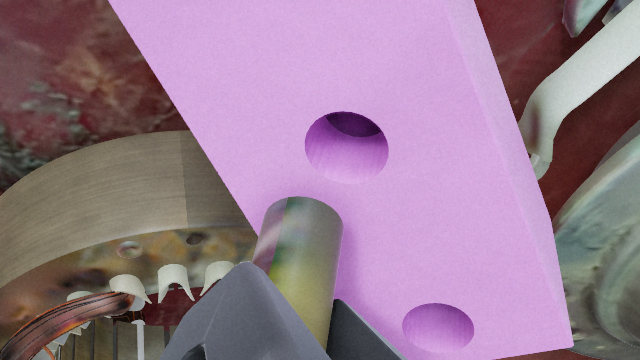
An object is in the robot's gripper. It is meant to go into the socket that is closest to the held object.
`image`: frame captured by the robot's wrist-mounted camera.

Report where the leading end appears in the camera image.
(304, 224)
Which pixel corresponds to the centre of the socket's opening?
(346, 149)
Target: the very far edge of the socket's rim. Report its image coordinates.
(335, 181)
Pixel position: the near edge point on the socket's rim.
(357, 113)
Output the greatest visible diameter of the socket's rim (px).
85
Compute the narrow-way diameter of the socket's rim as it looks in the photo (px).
71
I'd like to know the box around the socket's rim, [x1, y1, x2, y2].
[304, 111, 388, 183]
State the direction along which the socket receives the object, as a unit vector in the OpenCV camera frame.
[0.18, -0.56, 0.81]
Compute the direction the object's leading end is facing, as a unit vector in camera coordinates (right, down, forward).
[0.14, -0.69, 0.71]
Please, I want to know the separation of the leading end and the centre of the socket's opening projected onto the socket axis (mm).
12.0
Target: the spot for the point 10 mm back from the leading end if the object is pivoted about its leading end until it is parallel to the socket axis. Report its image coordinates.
(290, 265)
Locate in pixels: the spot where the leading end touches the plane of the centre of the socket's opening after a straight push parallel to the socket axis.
(317, 182)
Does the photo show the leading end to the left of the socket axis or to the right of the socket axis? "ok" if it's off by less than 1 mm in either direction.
left
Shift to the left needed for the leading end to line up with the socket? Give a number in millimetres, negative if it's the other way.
-3.1
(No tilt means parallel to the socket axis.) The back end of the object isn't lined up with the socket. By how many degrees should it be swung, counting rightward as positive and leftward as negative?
-4.4°
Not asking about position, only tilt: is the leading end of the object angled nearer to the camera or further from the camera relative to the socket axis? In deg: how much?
8.2° nearer
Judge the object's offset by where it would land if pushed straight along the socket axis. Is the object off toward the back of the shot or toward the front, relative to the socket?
Toward the back
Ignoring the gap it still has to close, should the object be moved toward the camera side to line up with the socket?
Yes
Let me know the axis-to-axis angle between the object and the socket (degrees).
9.3
